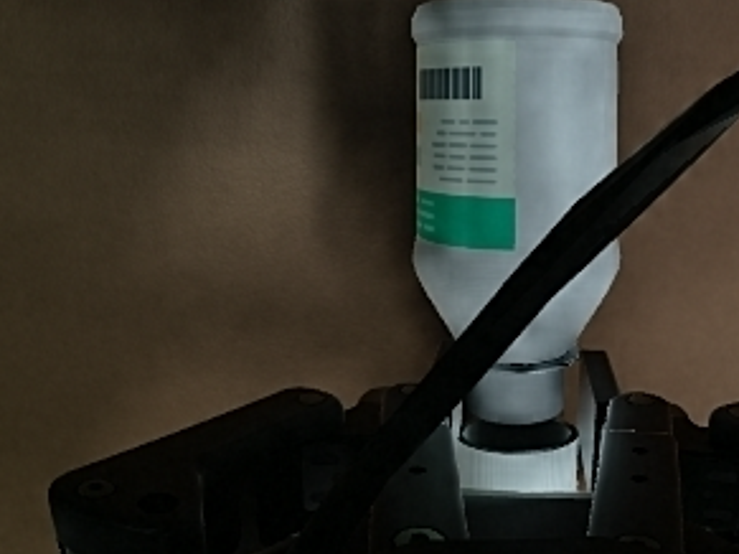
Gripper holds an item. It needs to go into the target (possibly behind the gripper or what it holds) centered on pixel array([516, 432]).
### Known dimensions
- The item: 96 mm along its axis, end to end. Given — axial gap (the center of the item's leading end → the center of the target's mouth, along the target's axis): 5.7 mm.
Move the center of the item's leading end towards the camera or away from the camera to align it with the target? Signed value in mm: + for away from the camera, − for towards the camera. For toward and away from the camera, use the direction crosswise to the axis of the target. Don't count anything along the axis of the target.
-3.1

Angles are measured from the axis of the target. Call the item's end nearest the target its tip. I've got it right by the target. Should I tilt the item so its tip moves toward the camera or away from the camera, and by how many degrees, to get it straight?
Tip toward the camera, 5°
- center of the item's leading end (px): (515, 406)
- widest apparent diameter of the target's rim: 107 px
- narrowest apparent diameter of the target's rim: 35 px
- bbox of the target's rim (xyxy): [463, 416, 569, 451]
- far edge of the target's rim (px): (516, 416)
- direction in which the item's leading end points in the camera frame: [0.00, 1.00, 0.04]
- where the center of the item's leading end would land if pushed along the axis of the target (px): (514, 428)
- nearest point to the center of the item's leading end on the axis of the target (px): (516, 410)
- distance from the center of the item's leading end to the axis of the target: 3.1 mm
